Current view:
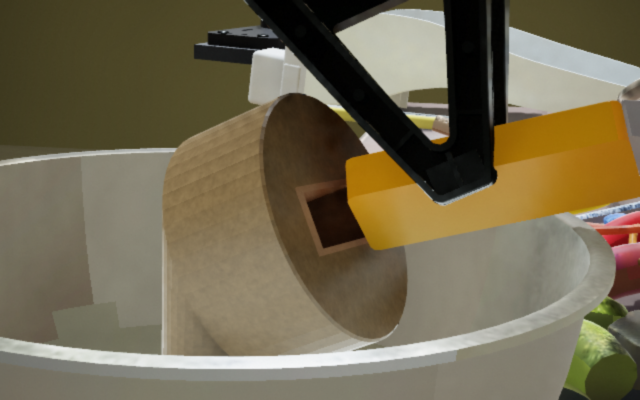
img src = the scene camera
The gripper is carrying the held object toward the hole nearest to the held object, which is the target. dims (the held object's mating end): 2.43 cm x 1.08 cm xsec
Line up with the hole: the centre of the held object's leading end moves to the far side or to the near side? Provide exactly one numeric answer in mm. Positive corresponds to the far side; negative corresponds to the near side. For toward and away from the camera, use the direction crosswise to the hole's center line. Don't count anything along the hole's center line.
-3.4

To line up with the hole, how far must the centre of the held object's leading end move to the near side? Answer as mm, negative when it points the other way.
3.4

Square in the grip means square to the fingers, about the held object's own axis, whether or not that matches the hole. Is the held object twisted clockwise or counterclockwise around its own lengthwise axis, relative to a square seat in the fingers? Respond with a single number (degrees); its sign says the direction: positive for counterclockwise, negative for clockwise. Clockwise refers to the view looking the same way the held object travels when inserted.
-26

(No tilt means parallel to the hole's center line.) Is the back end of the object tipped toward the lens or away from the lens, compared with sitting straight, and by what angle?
Away from the lens, 12°

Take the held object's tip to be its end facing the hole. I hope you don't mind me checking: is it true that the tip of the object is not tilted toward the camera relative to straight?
No

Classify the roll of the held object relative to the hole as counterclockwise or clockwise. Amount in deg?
clockwise, 34°

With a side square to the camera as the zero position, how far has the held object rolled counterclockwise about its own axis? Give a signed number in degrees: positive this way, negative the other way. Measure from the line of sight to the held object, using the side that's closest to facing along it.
-35
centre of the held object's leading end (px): (356, 207)
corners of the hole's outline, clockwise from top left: (303, 192), (355, 182), (374, 234), (323, 248)
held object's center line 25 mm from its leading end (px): (461, 183)
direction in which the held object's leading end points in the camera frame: [-0.94, 0.22, 0.26]
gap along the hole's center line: 3.0 mm
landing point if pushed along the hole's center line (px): (346, 212)
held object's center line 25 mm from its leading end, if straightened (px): (451, 170)
